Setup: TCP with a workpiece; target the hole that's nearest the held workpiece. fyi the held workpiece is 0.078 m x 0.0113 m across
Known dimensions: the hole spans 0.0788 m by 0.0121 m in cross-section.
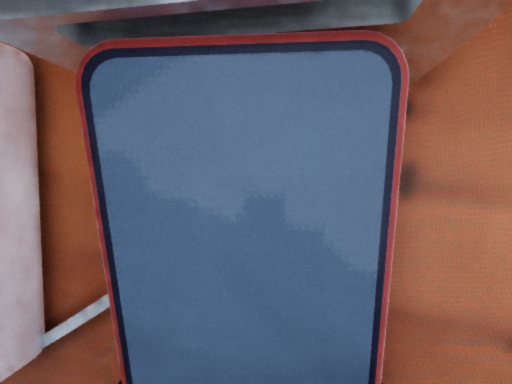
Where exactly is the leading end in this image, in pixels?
(238, 37)

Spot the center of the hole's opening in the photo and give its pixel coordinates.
(225, 24)

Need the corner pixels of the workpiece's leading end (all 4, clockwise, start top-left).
(88, 37), (390, 26), (374, 37), (110, 46)

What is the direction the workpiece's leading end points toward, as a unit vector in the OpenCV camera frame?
[-0.02, -0.97, -0.24]

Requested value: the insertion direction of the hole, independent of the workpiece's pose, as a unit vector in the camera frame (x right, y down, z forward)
[-0.01, -1.00, -0.07]

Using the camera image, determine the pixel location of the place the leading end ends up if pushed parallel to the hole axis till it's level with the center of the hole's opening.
(238, 33)

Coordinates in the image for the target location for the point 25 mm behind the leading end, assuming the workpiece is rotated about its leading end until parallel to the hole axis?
(239, 144)

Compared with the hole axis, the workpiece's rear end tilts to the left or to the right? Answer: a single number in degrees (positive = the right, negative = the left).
2

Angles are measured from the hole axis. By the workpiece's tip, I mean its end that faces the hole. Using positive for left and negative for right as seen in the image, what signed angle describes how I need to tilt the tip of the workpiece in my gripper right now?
-2°

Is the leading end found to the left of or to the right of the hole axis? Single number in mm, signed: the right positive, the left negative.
3

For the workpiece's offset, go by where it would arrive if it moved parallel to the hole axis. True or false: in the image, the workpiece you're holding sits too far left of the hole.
False

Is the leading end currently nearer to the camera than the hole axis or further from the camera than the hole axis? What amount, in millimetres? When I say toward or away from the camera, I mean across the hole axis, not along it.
4 mm further

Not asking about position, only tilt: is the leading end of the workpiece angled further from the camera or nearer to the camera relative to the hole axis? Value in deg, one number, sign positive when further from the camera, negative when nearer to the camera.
-10

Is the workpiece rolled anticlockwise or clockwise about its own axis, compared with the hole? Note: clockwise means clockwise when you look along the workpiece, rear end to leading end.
Clockwise

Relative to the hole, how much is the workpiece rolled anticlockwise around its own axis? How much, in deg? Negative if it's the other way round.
-7

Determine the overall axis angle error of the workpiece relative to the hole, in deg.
10
